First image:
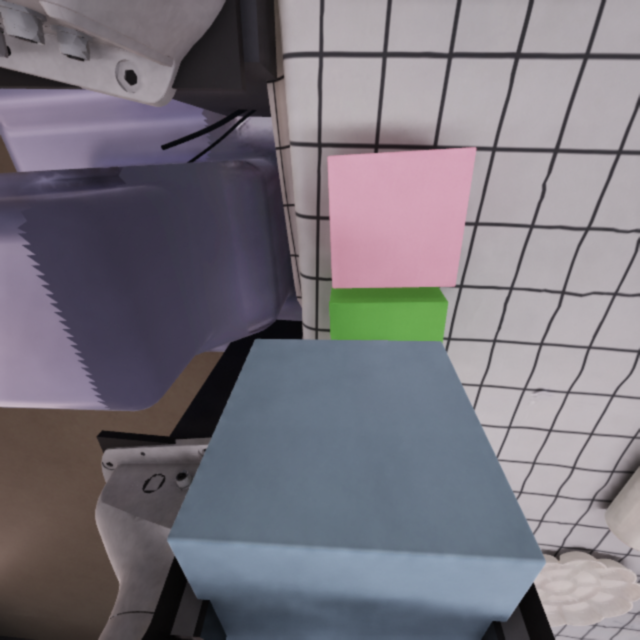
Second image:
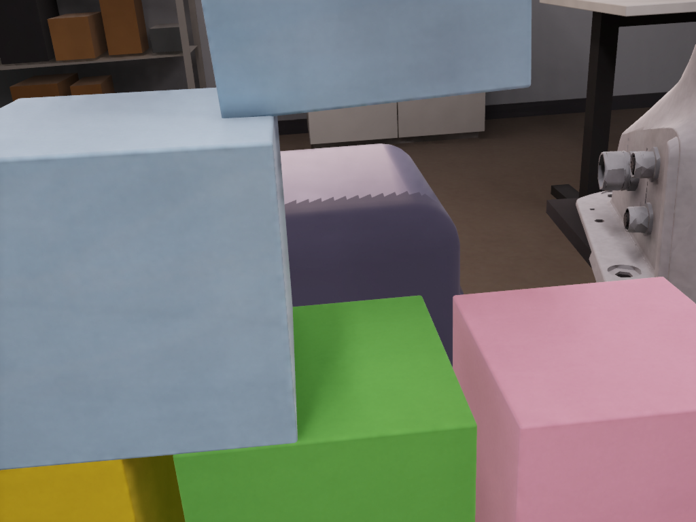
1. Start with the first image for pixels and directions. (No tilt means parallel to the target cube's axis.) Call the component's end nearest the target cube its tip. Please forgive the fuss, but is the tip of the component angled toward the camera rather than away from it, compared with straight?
Yes

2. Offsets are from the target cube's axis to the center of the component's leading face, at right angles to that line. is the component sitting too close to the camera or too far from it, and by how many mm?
too close to the camera, 6.0 mm

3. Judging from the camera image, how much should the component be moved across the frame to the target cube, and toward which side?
23.6 mm toward the right

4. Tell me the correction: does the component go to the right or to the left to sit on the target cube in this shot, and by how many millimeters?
To the right, 23.6 millimeters

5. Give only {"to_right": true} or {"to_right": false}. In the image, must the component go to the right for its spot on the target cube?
{"to_right": true}

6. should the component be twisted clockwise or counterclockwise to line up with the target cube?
counterclockwise
